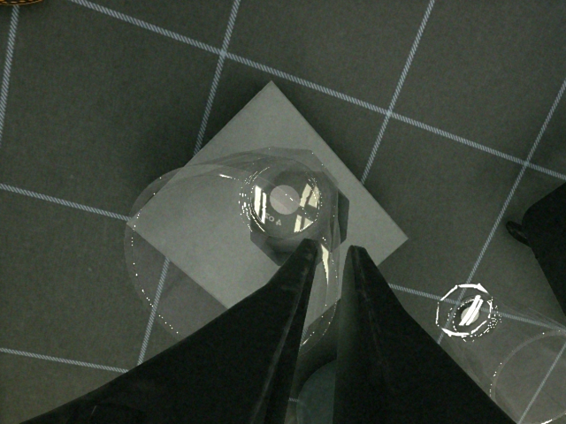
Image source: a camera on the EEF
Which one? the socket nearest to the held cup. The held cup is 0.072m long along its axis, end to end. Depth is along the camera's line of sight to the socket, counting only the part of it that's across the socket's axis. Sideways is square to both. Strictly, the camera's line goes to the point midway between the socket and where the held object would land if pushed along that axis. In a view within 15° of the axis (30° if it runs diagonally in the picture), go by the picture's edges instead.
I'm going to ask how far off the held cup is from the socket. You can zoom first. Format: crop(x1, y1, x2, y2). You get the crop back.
crop(190, 70, 540, 420)
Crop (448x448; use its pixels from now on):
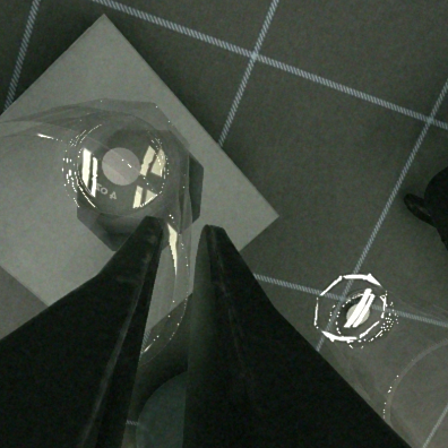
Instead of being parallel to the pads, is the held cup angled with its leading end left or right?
Right
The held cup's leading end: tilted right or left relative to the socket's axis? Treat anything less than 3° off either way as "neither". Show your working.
Leading end at (126, 160)
50 mm back along its center line: (77, 221)
If it were straight, that would be at (152, 205)
The difference has a component of 74.1 px left
At about 3.87 px/mm, that's 74.1 / 3.87 = 19.1 mm
Its back end leans asin(19.1 / 50) = 22° that way, so its leading end points right
=> Right
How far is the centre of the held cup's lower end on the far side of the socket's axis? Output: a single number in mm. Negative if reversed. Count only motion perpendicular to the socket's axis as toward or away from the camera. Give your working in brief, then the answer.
Leading end at (126, 160), socket at (140, 192)
Gap along the axis ≈ 15.9 mm
Pushed straight in, it lands at (120, 151)
Its miss has a component of 45.5 px closer to the camera
Scale that way ≈ 2.39 px/mm
Offset = 45.5 / 2.39 = 19.0 mm
=> -19.0
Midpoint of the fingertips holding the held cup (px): (186, 214)
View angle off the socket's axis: 20°
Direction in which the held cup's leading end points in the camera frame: [0.27, -0.36, 0.89]
